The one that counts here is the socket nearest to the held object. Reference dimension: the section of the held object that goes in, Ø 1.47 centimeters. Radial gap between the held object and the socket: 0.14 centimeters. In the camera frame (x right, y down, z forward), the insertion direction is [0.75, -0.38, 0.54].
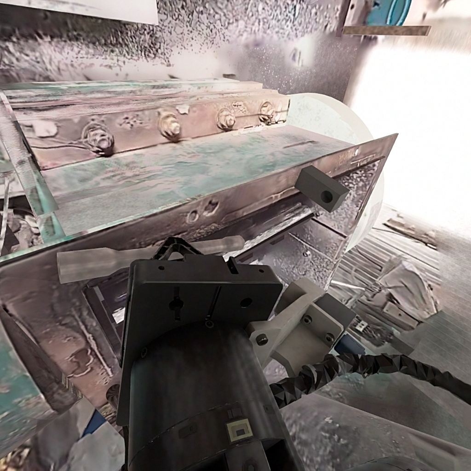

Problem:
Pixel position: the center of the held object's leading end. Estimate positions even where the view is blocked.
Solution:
(241, 242)
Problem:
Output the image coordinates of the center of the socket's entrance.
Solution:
(326, 196)
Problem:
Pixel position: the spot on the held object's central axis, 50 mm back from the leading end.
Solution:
(198, 248)
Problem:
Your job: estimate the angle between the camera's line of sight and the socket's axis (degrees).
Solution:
35°
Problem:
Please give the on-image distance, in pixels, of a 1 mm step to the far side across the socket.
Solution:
0.7
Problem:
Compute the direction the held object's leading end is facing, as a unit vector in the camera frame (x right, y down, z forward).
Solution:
[0.76, -0.08, 0.65]
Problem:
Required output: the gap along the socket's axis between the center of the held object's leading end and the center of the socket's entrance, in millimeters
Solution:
155.9 mm
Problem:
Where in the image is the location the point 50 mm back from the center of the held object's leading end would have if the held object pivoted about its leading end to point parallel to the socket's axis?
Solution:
(200, 264)
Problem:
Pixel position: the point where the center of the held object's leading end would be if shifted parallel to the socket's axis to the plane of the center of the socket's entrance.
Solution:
(326, 196)
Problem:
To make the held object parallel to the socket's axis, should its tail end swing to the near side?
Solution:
No
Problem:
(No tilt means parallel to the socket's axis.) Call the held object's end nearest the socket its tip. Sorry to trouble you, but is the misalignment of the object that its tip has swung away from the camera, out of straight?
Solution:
Yes
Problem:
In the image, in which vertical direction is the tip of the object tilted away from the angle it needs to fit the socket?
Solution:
Down
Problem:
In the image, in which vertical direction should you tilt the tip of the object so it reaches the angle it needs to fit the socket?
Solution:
Up
